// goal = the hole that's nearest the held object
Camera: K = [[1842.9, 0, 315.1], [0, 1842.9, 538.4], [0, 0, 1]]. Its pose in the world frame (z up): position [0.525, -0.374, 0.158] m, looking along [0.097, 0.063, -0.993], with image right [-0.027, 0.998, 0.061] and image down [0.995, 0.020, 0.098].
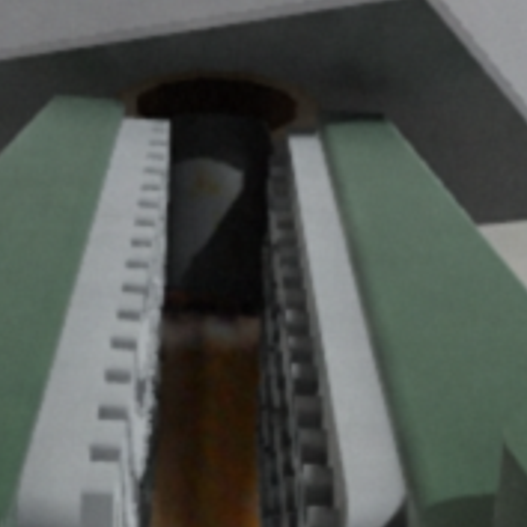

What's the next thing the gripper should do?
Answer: Swing the held object's rear end 16.8 degrees nearer to the camera, pivoting on its leading end. Shift the held object 1.7 mm further from the camera. Then guide it straight in.
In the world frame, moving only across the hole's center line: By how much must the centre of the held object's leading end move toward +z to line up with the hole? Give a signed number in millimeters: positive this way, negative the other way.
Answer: -1.7
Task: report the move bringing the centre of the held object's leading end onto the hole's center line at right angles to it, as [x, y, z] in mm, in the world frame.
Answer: [0.4, -0.2, -1.7]
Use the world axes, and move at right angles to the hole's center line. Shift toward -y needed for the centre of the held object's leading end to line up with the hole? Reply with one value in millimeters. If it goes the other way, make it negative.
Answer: 0.2
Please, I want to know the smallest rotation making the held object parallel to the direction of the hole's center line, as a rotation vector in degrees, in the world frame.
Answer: [0, -17, 0]
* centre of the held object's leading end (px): (219, 117)
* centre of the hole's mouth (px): (217, 108)
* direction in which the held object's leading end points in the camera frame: [0.05, -0.99, -0.15]
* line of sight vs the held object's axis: 85.7 degrees
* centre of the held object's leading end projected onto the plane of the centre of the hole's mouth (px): (220, 99)
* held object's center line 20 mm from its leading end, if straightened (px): (207, 410)
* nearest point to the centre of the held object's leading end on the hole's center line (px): (217, 127)
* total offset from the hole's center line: 1.7 mm
